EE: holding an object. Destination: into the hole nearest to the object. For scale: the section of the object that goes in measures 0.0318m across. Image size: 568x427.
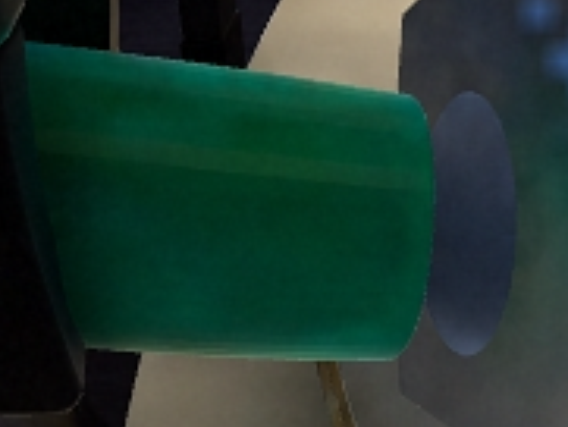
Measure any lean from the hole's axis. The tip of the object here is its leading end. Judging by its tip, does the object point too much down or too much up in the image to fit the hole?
down
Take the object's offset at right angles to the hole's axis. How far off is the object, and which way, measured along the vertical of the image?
0.6 mm toward the bottom
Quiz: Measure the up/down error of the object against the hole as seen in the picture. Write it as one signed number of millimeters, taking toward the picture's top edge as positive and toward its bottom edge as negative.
-0.6 mm
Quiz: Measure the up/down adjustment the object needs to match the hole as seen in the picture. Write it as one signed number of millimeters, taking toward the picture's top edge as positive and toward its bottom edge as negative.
+0.6 mm
